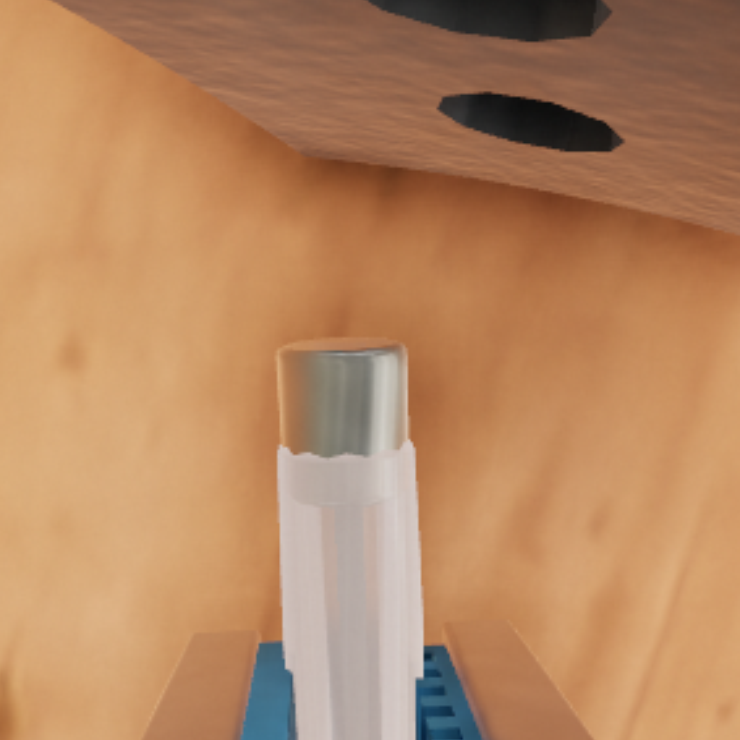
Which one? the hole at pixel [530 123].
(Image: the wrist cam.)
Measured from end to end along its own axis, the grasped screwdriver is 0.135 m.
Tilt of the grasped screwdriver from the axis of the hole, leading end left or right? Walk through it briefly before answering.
Leading end at (340, 343)
20 mm back along its center line: (352, 608)
If it were straight, that would be at (292, 615)
The difference has a component of 56.0 px right
At about 13.48 px/mm, that's 56.0 / 13.48 = 4.2 mm
Its rear end leans asin(4.2 / 20) = 12° that way, so its leading end points left
=> left
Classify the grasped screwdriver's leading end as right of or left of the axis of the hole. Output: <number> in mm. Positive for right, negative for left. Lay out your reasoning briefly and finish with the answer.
Leading end at (340, 343), hole at (530, 123)
Gap along the axis ≈ 18.5 mm
Pushed straight in, it lands at (387, 92)
Its miss has a component of 146.1 px left
Scale that way ≈ 14.7 px/mm
Offset = 146.1 / 14.7 = 9.9 mm
=> -9.9
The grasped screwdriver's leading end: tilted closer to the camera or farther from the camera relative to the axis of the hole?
closer
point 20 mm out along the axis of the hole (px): (477, 391)
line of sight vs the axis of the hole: 75 degrees
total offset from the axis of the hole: 10.0 mm
